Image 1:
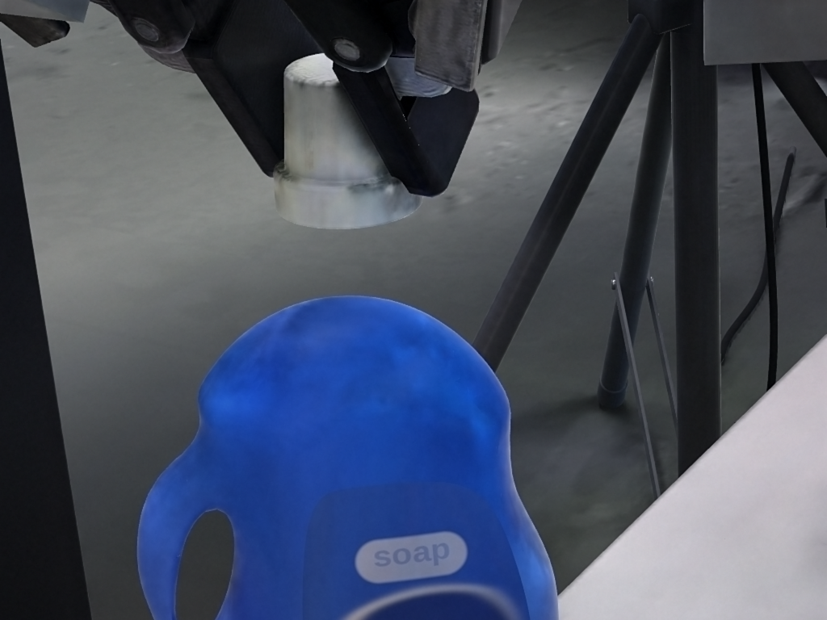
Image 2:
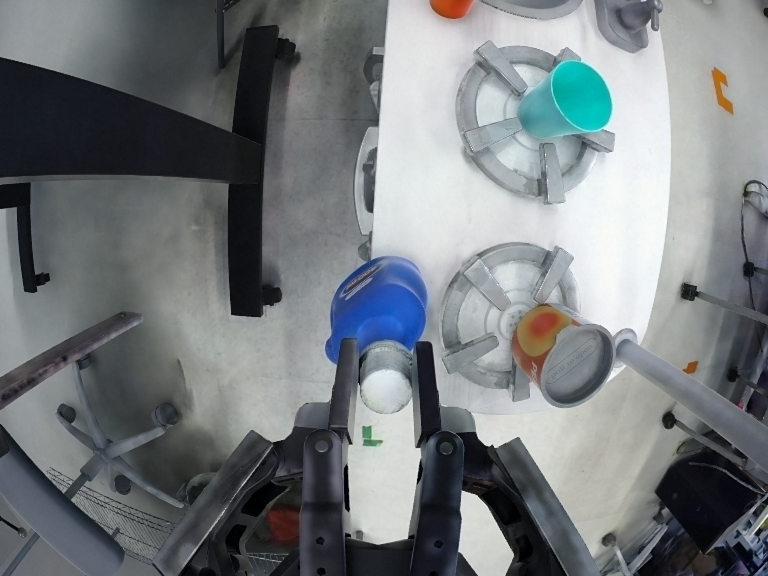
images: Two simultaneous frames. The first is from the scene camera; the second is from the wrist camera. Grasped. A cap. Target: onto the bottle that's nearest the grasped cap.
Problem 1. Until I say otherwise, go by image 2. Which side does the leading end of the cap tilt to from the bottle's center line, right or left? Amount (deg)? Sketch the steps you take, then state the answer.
Leading end at (385, 366)
20 mm back along its center line: (386, 387)
If it were straight, that would be at (387, 390)
The difference has a component of 0.9 px left
At about 2.61 px/mm, that's 0.9 / 2.61 = 0.3 mm
Its rear end leans asin(0.3 / 20) = 1° that way, so its leading end points right
Final answer: Right, 1°
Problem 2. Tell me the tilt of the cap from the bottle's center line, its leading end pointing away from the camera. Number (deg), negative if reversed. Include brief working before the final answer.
If it were straight, the cap would be seen about 28° from end-on
It's seen about 24° from end-on
Its rear end leans 28 - 24 = 4° closer to the camera, so its leading end points farther from the camera
Final answer: 4
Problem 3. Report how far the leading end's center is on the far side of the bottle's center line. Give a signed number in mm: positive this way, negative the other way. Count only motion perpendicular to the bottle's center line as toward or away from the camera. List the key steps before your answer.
Image 2: leading end at (385, 366), bottle at (374, 348)
Image 1: leading end at (349, 204), bottle at (332, 308)
Let g be the gap along the axis, d the offset away from image 2's camera, and s the offset to the right in image 2
s ≈ 5.0 mm
In image 2 it looks 7.9 mm out along the axis: 0.42 g + 0.91 d - 0.03 s = 7.9
In image 1 it looks 17.6 mm out along the axis: 0.9 g - 0.36 d - 0.22 s = 17.6
Solving: g = 20.5 mm, d = -0.6 mm
Final answer: -0.6
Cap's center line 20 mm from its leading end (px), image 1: (342, 93)
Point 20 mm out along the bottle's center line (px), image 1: (323, 204)
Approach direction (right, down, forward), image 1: [0.06, 0.90, 0.43]
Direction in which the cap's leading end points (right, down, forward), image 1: [0.05, 0.93, 0.37]
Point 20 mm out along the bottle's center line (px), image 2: (374, 366)
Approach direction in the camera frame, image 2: [-0.02, -0.25, 0.97]
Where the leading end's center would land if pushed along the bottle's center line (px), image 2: (384, 347)
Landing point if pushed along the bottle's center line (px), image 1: (357, 311)
